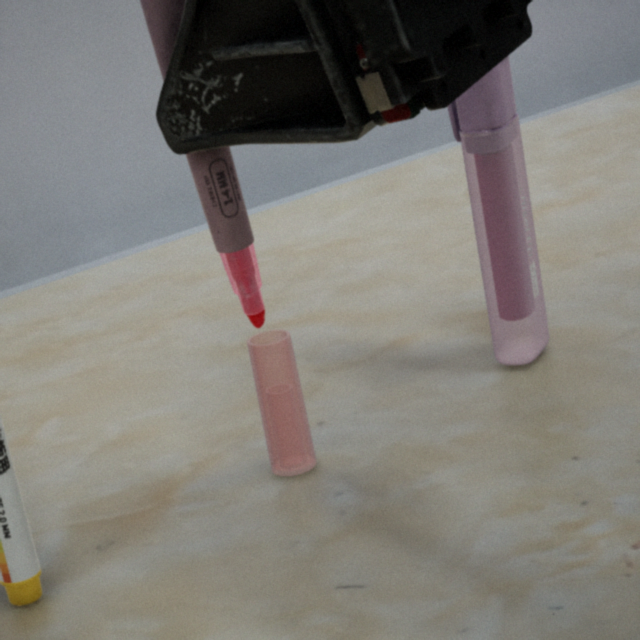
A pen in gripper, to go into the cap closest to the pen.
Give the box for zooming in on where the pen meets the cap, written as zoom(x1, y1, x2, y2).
zoom(210, 220, 350, 360)
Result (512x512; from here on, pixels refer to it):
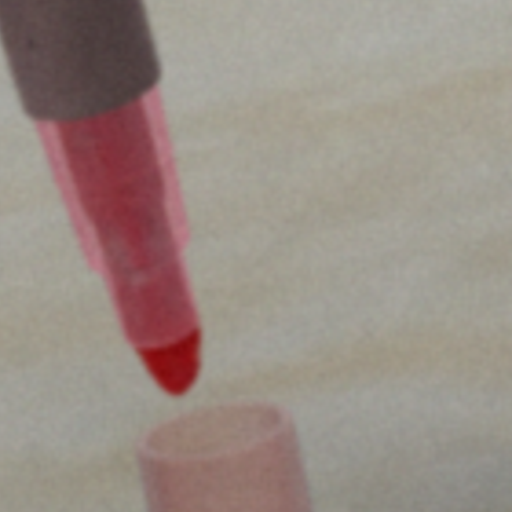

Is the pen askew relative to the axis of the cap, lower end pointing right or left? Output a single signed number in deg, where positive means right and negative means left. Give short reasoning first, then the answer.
Lower end at (181, 394)
30 mm back along its center line: (79, 46)
If it were straight, that would be at (107, 27)
The difference has a component of 31.0 px left
At about 13.18 px/mm, that's 31.0 / 13.18 = 2.4 mm
Its top leans asin(2.4 / 30) = 5° that way, so its lower end points right
Answer: 5

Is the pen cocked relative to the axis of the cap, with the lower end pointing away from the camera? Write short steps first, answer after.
If it were straight, the pen would be seen about 72° from end-on
It's seen about 66° from end-on
Its top leans 72 - 66 = 6° toward the camera, so its lower end points away from the camera
Answer: yes
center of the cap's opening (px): (213, 430)
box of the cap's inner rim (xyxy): [146, 405, 281, 455]
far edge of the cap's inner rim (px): (209, 408)
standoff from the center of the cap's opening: 3.7 mm
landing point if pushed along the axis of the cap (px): (190, 438)
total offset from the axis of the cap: 2.0 mm
